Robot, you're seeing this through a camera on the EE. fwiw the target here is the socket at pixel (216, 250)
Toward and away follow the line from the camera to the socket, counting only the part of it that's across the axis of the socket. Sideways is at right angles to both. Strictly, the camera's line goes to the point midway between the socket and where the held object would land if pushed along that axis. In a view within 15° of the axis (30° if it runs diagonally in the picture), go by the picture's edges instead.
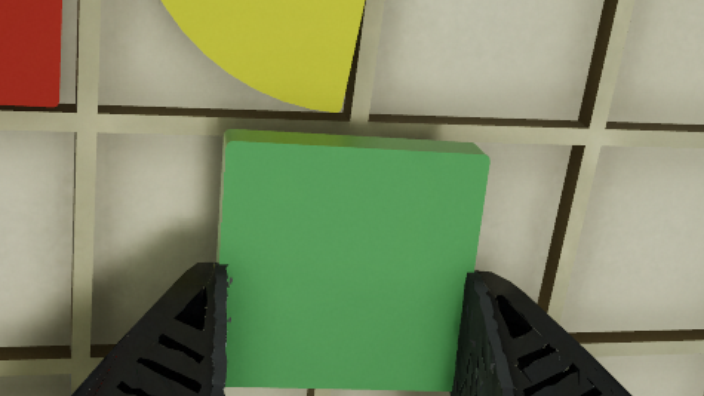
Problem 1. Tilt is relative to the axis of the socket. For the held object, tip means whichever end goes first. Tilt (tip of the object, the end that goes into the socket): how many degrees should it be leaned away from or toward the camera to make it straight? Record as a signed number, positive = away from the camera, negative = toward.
-8°
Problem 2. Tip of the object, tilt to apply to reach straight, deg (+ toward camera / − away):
8°
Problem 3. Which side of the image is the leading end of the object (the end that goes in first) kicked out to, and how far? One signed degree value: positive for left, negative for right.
-4°
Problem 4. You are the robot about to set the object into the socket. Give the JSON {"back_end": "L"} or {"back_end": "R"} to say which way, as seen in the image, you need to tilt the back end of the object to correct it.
{"back_end": "R"}
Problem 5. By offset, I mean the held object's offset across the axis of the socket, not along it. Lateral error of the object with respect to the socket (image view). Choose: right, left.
Right
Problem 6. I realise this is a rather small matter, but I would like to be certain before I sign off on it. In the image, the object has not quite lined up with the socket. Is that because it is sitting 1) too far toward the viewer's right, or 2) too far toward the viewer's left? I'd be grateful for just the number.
1
